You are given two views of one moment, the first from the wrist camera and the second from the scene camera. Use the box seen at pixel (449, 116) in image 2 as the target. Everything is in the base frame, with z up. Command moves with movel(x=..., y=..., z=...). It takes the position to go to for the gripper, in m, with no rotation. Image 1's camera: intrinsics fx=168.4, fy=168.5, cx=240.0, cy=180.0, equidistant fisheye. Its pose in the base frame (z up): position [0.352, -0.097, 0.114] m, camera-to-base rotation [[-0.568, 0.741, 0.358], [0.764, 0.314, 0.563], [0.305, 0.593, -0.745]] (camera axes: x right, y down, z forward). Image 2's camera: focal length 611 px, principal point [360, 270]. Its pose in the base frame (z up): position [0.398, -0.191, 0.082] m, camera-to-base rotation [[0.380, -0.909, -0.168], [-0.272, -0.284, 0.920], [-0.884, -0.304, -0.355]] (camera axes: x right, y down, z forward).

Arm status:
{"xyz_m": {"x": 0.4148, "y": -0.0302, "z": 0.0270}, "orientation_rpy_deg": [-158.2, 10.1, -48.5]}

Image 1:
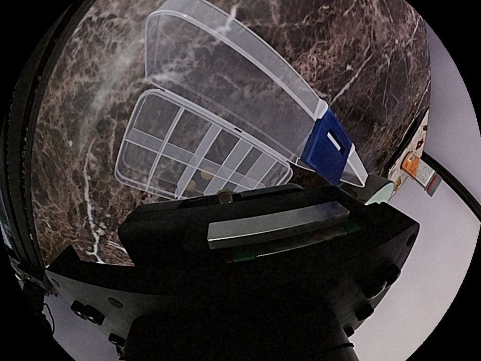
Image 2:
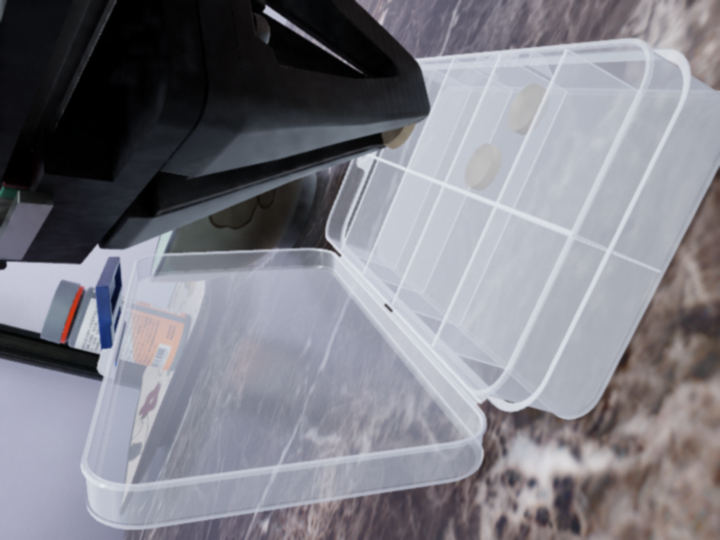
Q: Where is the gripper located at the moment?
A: {"x": 0.4148, "y": -0.0302, "z": 0.0270}
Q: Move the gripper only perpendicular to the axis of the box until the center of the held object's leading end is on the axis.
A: movel(x=0.4210, y=-0.0448, z=0.0270)
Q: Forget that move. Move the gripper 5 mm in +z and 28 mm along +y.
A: movel(x=0.4148, y=-0.0022, z=0.0320)
